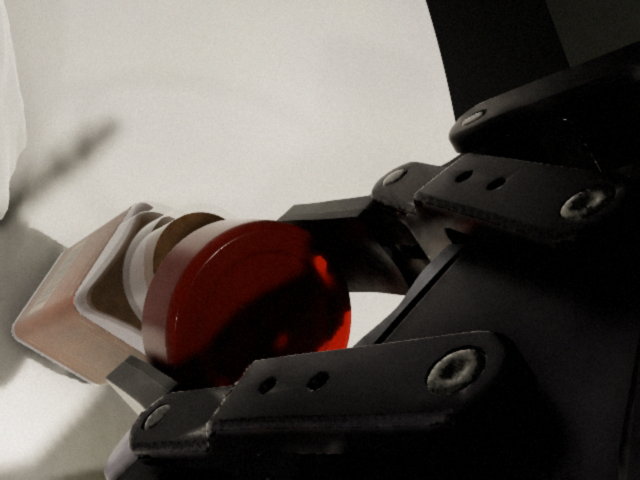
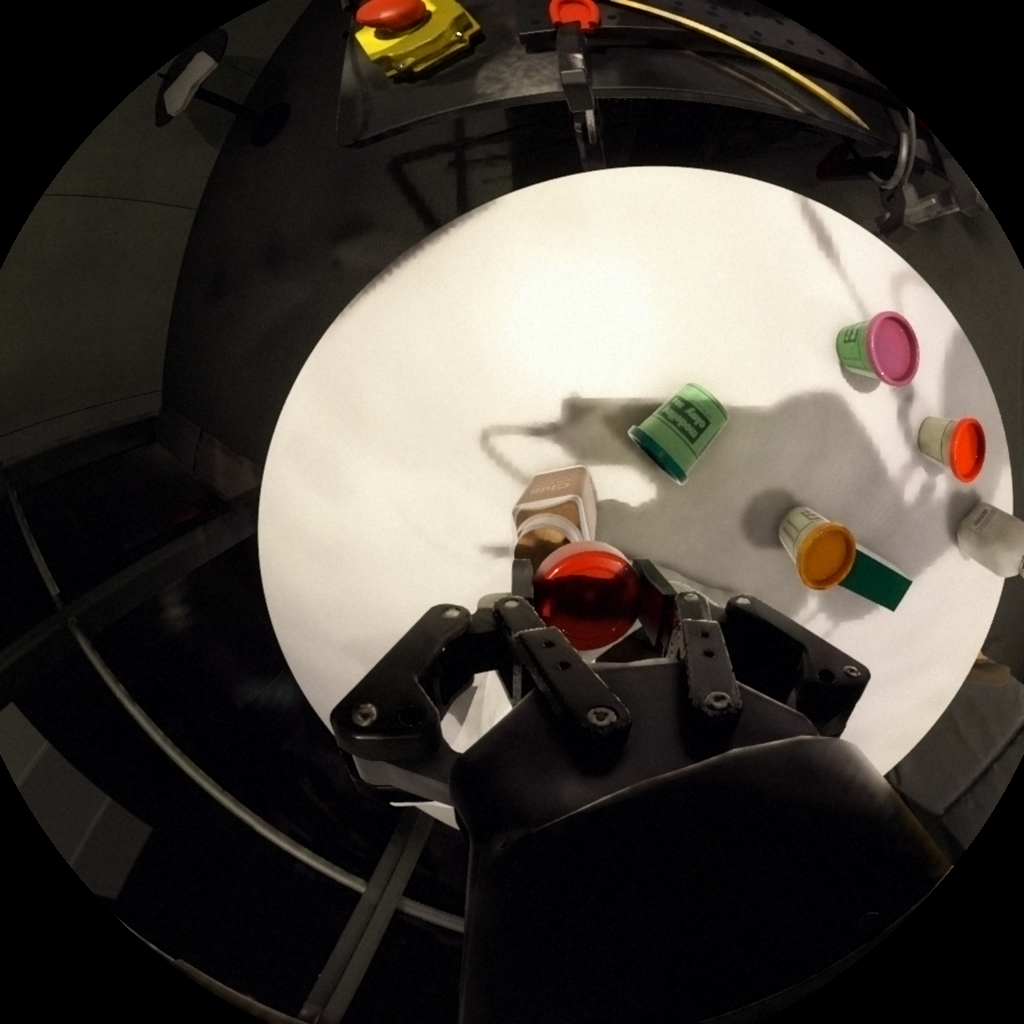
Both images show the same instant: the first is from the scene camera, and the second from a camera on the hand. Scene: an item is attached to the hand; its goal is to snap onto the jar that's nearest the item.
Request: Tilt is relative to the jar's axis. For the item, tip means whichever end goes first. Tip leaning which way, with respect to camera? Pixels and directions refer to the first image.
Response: Away from the camera.

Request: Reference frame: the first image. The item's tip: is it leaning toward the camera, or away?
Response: away

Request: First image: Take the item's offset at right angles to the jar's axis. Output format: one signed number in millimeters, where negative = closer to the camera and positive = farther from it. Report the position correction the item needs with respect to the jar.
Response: 18.1

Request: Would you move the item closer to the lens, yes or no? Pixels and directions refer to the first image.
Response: No

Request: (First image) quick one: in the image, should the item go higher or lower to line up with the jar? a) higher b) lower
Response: a

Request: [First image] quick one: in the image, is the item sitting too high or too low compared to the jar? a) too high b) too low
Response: b

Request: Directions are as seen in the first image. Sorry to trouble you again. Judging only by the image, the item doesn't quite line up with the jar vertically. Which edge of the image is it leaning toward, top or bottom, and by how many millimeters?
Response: Bottom, 14.0 mm

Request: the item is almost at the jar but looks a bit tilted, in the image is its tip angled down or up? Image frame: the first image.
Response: its tip is angled up.

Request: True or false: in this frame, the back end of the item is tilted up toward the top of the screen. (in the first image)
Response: False
